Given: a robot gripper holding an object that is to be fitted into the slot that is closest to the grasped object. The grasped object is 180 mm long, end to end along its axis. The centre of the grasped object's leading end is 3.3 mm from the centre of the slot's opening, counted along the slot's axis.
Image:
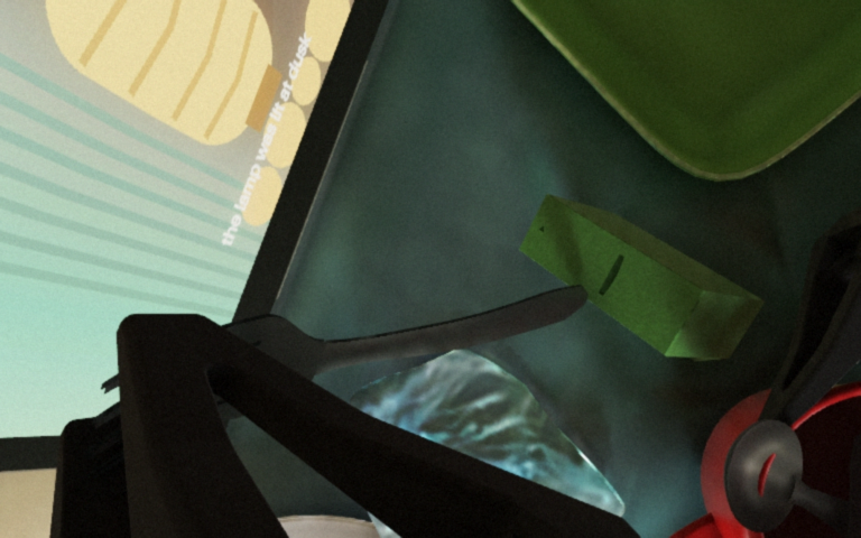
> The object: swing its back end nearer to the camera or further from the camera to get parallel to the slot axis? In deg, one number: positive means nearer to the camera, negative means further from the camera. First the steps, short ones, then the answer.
Leading end at (584, 300)
50 mm back along its center line: (512, 315)
If it were straight, that would be at (490, 289)
The difference has a component of 22.6 px nearer to the camera
At about 2.48 px/mm, that's 22.6 / 2.48 = 9.1 mm
Its back end leans asin(9.1 / 50) = 10° that way, so its leading end points further from the camera
=> -10
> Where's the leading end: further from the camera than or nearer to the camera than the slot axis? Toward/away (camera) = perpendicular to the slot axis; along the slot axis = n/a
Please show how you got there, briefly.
Leading end at (584, 300), slot at (612, 275)
Gap along the axis ≈ 3.3 mm
Pushed straight in, it lands at (589, 301)
Its miss has a component of 18.5 px further from the camera
Scale that way ≈ 2.4 px/mm
Offset = 18.5 / 2.4 = 7.7 mm
=> further
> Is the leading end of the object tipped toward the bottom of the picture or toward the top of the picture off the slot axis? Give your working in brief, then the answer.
Leading end at (584, 300)
50 mm back along its center line: (512, 315)
If it were straight, that would be at (490, 289)
The difference has a component of 22.2 px toward the bottom of the picture
At about 3.27 px/mm, that's 22.2 / 3.27 = 6.8 mm
Its back end leans asin(6.8 / 50) = 8° that way, so its leading end points toward the top of the picture
=> up
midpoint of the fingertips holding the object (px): (129, 370)
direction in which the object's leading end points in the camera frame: [0.61, -0.05, 0.79]
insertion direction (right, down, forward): [0.73, 0.10, 0.68]
